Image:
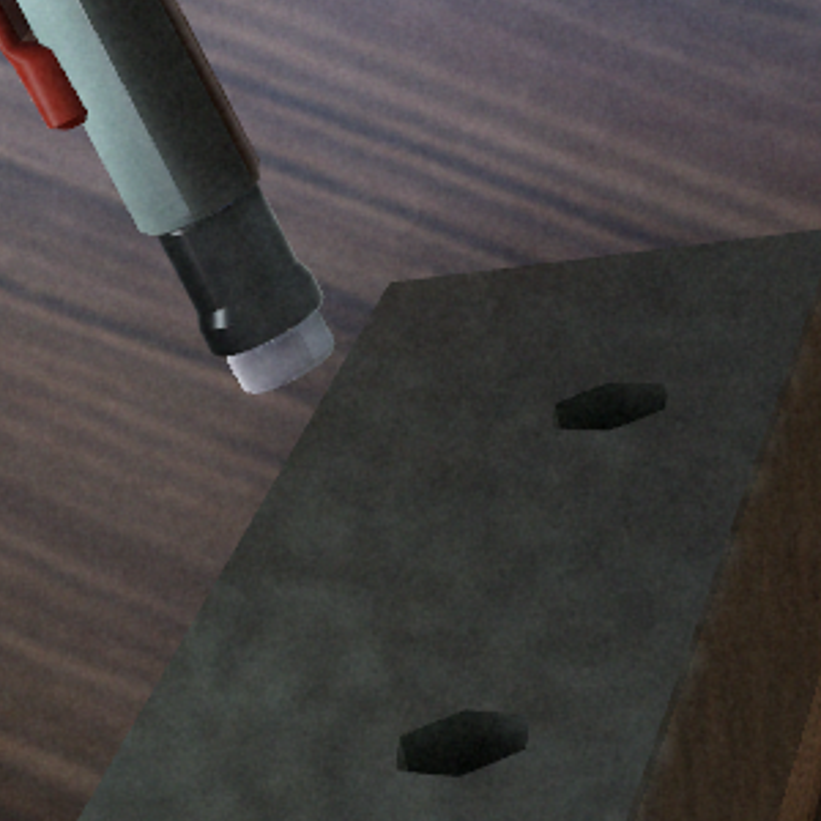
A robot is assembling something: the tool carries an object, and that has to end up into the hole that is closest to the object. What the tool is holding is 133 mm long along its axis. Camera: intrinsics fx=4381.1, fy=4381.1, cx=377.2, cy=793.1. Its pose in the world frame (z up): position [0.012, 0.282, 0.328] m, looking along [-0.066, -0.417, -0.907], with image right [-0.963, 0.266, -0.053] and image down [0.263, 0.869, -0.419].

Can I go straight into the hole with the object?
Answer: No. Tilt the object's tail end 14° right and 8° towards the camera, pivoting on its leading end. Move the object 0.0051 m right and 0.0023 m towards the camera. Then push it straight in.

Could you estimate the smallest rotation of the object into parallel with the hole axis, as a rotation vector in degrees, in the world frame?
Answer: [-9, -10, -9]

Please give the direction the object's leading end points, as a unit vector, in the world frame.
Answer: [-0.23, 0.73, -0.64]

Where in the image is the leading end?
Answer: [292, 371]

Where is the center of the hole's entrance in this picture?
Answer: [462, 742]

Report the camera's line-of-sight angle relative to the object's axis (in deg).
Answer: 78°

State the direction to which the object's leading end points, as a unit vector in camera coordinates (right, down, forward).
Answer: [0.45, 0.84, 0.29]

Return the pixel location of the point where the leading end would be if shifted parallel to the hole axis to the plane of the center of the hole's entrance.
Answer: [381, 745]

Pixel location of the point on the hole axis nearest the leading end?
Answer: [376, 365]
